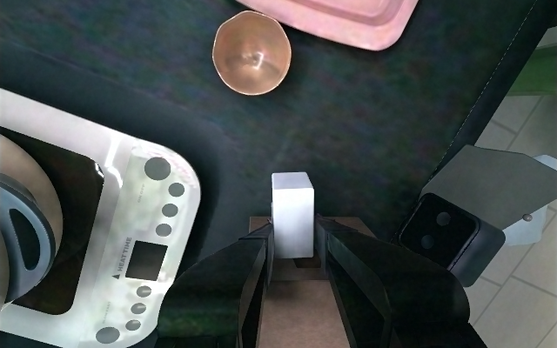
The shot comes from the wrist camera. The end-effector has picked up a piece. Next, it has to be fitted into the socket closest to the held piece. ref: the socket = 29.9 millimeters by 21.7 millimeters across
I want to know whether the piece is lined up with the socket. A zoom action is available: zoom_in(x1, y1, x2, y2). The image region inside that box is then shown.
zoom_in(210, 180, 360, 330)
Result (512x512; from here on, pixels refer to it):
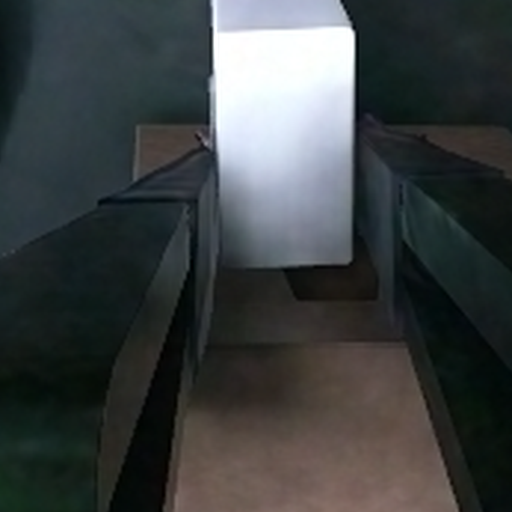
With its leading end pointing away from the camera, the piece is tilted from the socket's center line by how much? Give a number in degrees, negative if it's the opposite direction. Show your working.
If it were straight, the piece would be seen about 63° from end-on
It's seen about 60° from end-on
Its rear end leans 63 - 60 = 3° toward the camera, so its leading end points away from the camera
Answer: 3
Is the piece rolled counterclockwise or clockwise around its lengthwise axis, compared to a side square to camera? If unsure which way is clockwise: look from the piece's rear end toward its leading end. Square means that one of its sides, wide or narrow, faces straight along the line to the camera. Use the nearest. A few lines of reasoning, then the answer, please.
Across its leading end, its midline runs from (219, 220) to (340, 215)
Square to the camera, that would run from (219, 218) to (340, 217)
So it's rolled about 4° counterclockwise
Answer: counterclockwise
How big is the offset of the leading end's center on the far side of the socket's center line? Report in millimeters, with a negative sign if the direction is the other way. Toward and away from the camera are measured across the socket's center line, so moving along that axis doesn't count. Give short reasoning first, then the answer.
Leading end at (280, 217), socket at (344, 248)
Gap along the axis ≈ 5.2 mm
Pushed straight in, it lands at (278, 247)
Its miss has a component of 4.3 px toward the camera
Scale that way ≈ 3.12 px/mm
Offset = 4.3 / 3.12 = 1.4 mm
Answer: -1.4
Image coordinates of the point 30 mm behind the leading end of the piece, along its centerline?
(277, 40)
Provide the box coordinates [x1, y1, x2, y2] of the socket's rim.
[267, 205, 435, 301]
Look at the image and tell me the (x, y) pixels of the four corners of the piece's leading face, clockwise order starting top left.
(218, 176), (328, 172), (354, 267), (221, 272)
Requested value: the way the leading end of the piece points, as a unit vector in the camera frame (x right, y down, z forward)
[0.03, 0.96, 0.28]
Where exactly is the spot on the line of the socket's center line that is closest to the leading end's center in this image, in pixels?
(346, 219)
